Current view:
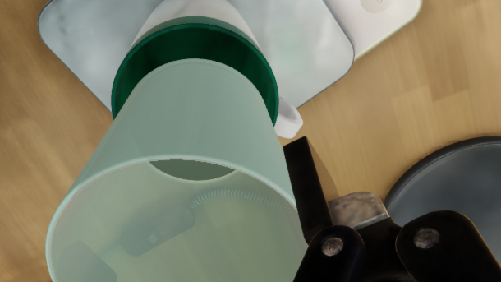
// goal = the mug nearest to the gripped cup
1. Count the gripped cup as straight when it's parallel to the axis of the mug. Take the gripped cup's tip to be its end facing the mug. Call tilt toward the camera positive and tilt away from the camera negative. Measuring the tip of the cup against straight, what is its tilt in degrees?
+5°
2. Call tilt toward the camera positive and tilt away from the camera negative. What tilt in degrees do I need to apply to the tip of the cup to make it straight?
-5°
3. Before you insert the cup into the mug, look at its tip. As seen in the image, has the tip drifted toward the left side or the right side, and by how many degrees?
The right side, 3 degrees
